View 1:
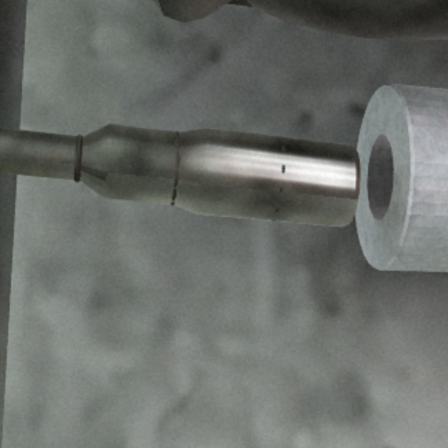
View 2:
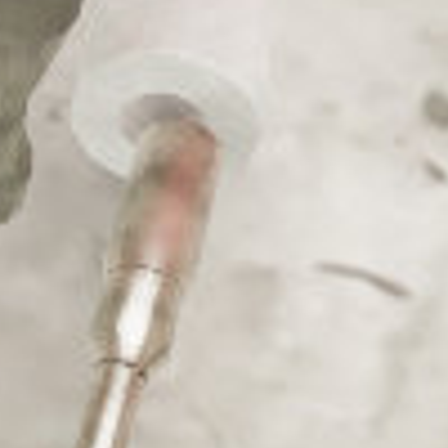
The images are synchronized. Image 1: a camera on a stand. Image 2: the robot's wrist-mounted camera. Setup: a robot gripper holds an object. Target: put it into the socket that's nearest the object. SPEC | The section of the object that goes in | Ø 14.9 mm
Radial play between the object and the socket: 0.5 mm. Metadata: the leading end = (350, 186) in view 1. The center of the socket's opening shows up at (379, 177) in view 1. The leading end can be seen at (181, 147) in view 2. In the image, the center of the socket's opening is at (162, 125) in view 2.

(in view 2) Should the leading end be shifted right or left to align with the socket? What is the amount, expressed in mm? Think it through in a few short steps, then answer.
Leading end at (181, 147), socket at (162, 125)
Gap along the axis ≈ 6.7 mm
Pushed straight in, it lands at (186, 119)
Its miss has a component of 23.0 px right
Scale that way ≈ 5.72 px/mm
Offset = 23.0 / 5.72 = 4.0 mm
Answer: 4.0 mm left
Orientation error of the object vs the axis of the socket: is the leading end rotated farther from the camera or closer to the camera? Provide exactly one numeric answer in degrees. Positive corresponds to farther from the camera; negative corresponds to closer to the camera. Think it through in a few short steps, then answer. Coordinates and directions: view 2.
If it were straight, the object would be seen about 47° from end-on
It's seen about 48° from end-on
Its tail end leans 48 - 47 = 1° farther from the camera, so its leading end points closer to the camera
Answer: -1
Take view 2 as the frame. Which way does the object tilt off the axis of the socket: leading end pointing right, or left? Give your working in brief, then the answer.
Leading end at (181, 147)
50 mm back along its center line: (113, 401)
If it were straight, that would be at (136, 404)
The difference has a component of 23.0 px left
At about 7.11 px/mm, that's 23.0 / 7.11 = 3.2 mm
Its tail end leans asin(3.2 / 50) = 4° that way, so its leading end points right
Answer: Right
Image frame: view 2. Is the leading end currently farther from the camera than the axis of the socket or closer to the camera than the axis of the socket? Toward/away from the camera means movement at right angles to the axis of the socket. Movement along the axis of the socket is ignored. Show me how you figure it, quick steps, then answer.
View 2: leading end at (181, 147), socket at (162, 125)
View 1: leading end at (350, 186), socket at (379, 177)
Let g be the gap along the axis, d the offset away from view 2's camera, and s the offset to the right in view 2
s ≈ 4.0 mm
In view 2 it looks 3.1 mm out along the axis: 0.72 g + 0.69 d - 0.01 s = 3.1
In view 1 it looks 5.1 mm out along the axis: 0.95 g + 0.25 d - 0.17 s = 5.1
Solving: g = 6.7 mm, d = -2.5 mm
Answer: Closer
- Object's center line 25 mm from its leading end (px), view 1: (207, 171)
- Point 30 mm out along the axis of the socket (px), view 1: (214, 167)
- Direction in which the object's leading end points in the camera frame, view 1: [0.93, 0.06, 0.35]
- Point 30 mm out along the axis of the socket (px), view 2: (135, 259)
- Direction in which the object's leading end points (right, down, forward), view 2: [0.30, -0.77, 0.56]
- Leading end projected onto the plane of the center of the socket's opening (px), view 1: (386, 188)
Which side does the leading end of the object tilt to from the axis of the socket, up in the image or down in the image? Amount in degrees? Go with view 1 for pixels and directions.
3 deg down
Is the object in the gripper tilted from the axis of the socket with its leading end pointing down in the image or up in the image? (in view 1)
Down
